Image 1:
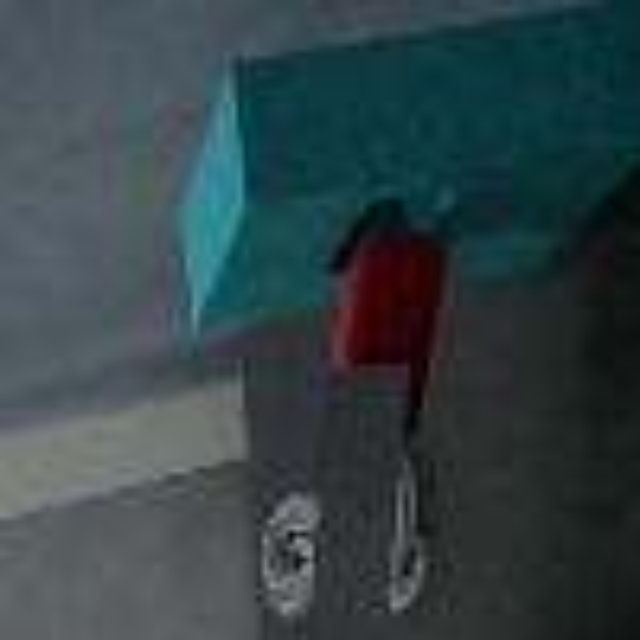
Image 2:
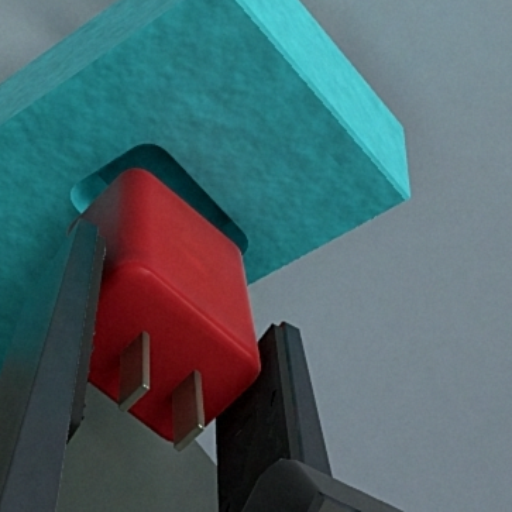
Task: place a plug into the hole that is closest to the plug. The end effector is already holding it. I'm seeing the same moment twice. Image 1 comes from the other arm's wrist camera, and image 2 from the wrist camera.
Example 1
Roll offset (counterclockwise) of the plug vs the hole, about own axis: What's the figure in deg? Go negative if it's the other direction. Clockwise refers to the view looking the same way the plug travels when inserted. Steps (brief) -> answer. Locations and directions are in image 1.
Across its leading end, its midline runs from [353, 253] to [437, 261]
Matched to the hole, that would run from [355, 250] to [435, 264]
So it's rolled about 8° counterclockwise
Answer: 8
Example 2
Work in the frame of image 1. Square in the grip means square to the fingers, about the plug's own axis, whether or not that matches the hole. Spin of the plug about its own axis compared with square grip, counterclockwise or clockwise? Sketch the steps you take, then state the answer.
Across its leading end, its midline runs from [353, 253] to [437, 261]
Square in the fingers, that would run from [352, 257] to [438, 257]
So it's rolled about 12° clockwise
Answer: clockwise
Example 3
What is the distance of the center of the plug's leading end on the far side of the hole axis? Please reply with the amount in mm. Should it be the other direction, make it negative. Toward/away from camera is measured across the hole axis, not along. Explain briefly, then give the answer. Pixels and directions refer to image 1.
Image 1: leading end at [395, 257], hole at [387, 233]
Image 2: leading end at [155, 244], hole at [159, 220]
Let g be the gap along the axis, d the offset away from image 1's camera, and s the offset to the right in image 1
s ≈ 1.7 mm
In image 1 it looks 5.8 mm out along the axis: 0.94 g + 0.34 d = 5.8
In image 2 it looks 0.1 mm across the axis (right is positive): -0.96 d - 0.29 s = 0.1
Solving: g = 6.4 mm, d = -0.6 mm
Answer: -0.6
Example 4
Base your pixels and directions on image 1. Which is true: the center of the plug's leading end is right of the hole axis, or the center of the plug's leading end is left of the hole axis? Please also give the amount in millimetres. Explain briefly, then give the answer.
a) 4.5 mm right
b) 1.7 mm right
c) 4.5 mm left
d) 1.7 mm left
Leading end at [395, 257], hole at [387, 233]
Gap along the axis ≈ 6.4 mm
Pushed straight in, it lands at [393, 230]
Its miss has a component of 6.4 px right
Scale that way ≈ 3.71 px/mm
Offset = 6.4 / 3.71 = 1.7 mm
Answer: b
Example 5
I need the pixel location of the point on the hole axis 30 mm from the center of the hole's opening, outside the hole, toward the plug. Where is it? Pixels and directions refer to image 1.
[395, 356]
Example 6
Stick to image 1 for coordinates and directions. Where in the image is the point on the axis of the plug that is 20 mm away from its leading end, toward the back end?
[382, 342]
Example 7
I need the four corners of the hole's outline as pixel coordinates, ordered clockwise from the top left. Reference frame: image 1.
[365, 202], [461, 186], [407, 260], [321, 275]
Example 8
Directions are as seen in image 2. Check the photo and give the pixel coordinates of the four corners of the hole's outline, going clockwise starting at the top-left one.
[60, 193], [152, 135], [257, 247], [166, 297]
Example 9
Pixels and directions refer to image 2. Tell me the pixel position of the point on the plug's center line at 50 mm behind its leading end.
[156, 370]
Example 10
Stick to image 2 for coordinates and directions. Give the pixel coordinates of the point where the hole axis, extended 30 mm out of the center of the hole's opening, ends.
[139, 311]
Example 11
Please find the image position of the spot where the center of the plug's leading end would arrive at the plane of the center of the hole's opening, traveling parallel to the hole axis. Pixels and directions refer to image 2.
[159, 226]
